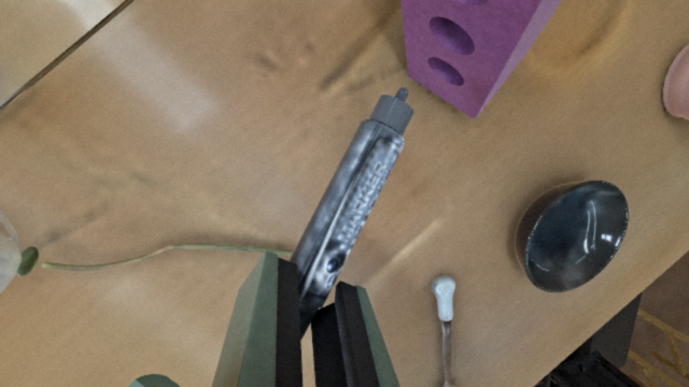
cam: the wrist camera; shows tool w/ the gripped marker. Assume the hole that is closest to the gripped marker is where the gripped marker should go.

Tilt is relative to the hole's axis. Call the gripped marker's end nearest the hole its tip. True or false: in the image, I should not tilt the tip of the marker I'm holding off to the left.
True

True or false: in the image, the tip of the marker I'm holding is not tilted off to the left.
False

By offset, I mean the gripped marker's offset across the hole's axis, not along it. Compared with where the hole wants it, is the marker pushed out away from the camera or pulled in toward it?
Pulled in

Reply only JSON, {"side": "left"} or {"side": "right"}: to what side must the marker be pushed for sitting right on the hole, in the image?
{"side": "right"}

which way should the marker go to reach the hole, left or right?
right

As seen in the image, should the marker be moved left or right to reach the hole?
Right

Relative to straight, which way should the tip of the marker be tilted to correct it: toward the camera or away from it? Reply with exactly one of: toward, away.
toward

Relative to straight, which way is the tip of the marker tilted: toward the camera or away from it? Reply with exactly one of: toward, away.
away

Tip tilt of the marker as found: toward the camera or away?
As found, the tip is tilted 7° away from the camera.
